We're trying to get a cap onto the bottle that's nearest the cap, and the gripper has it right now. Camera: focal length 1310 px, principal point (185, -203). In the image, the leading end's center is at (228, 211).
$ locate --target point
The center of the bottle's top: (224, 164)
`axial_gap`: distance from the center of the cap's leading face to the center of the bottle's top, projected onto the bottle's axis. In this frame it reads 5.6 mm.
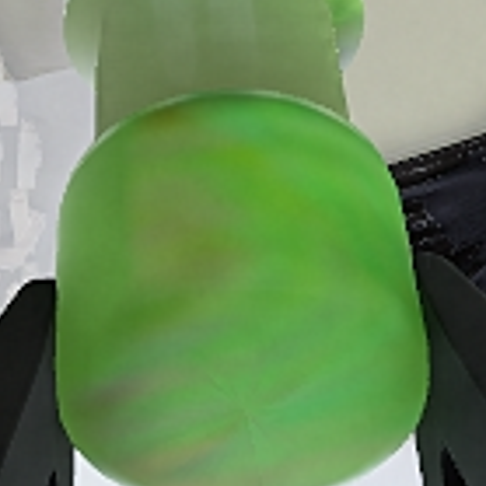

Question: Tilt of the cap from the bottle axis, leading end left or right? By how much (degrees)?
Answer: 0.8° left
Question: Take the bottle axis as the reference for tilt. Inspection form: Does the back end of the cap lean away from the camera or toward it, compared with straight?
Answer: The back end leans 5.6° toward the camera.
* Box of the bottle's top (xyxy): [93, 76, 354, 243]
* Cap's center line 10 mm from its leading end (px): (236, 306)
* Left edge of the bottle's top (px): (93, 172)
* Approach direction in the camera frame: [-0.03, -0.60, 0.80]
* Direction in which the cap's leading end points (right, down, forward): [-0.04, -0.51, 0.86]
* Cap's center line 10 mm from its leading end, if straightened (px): (234, 314)
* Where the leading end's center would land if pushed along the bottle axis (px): (224, 159)
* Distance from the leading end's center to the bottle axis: 0.7 mm
